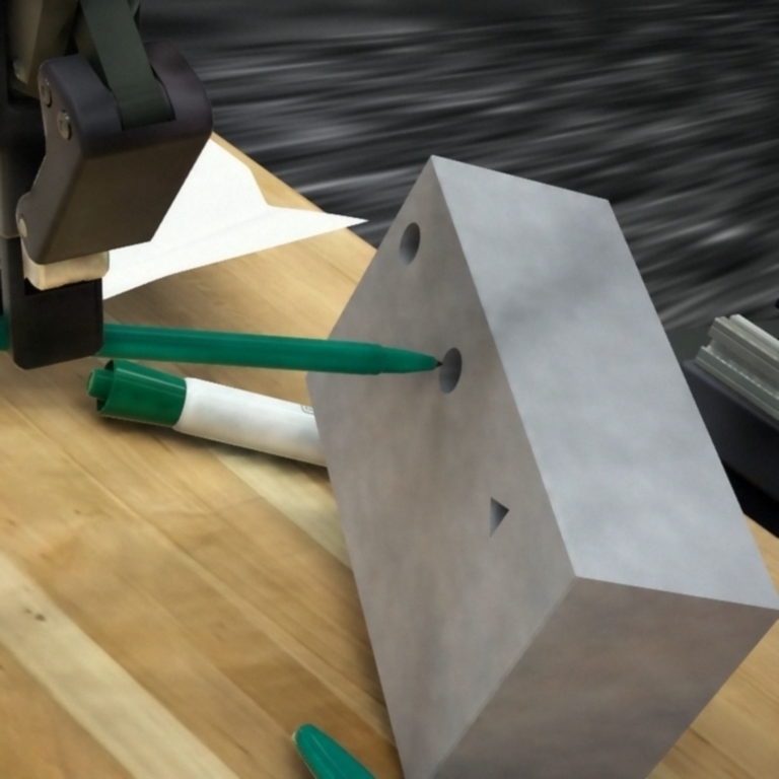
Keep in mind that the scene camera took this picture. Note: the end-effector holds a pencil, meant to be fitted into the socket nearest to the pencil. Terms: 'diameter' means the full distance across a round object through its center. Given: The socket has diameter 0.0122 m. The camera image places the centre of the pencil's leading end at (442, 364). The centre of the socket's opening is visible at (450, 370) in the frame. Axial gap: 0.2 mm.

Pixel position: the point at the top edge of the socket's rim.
(455, 347)
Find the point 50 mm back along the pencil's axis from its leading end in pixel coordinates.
(283, 353)
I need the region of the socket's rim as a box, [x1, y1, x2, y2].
[439, 347, 461, 393]
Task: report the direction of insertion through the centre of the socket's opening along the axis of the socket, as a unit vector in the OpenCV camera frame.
[0.88, 0.18, 0.43]
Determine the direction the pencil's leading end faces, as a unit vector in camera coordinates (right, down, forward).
[0.81, 0.05, 0.59]
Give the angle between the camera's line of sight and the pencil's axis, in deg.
52 degrees
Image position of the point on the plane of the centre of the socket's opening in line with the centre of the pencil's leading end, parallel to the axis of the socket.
(443, 364)
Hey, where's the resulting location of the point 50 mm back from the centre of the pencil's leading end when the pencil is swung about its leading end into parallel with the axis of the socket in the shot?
(270, 328)
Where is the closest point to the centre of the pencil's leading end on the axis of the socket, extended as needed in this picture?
(449, 370)
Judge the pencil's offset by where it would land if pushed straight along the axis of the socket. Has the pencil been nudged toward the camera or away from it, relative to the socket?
Away from it
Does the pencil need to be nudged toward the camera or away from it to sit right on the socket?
Toward it
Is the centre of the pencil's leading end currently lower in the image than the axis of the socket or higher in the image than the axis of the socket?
Higher
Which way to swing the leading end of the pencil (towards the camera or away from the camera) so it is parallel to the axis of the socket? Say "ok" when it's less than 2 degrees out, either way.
Towards
